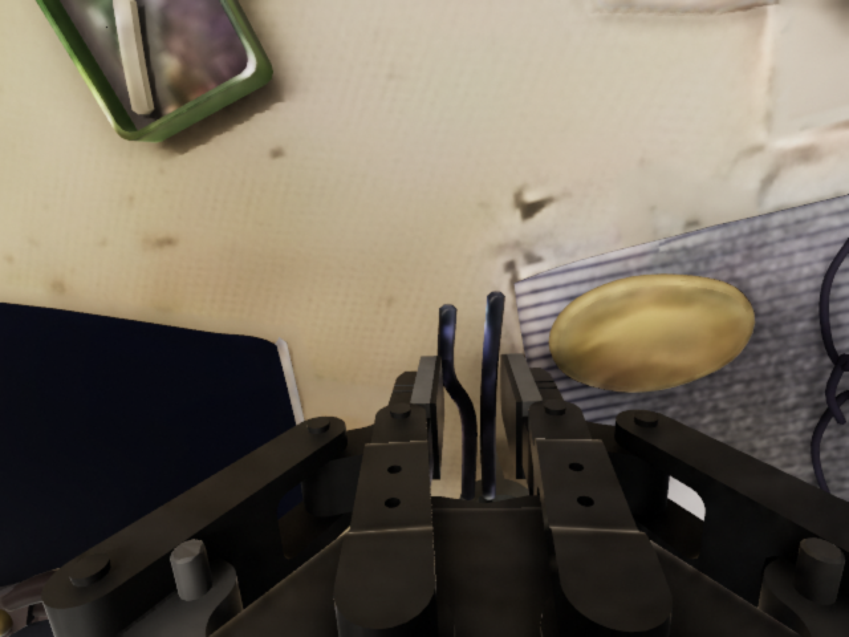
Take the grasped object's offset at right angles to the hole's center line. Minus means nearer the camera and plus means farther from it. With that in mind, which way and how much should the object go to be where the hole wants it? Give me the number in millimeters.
+1.5 mm
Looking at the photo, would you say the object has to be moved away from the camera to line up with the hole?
Yes
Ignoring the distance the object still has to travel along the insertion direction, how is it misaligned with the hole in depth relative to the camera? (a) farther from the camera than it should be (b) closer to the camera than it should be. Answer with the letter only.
b
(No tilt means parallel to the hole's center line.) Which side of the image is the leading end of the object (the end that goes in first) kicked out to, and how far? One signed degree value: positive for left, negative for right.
2°
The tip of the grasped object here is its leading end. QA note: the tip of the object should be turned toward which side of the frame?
Right
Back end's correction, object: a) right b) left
b
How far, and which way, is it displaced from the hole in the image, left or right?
6.5 mm left
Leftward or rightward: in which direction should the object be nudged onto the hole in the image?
Rightward
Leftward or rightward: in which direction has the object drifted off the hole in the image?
Leftward
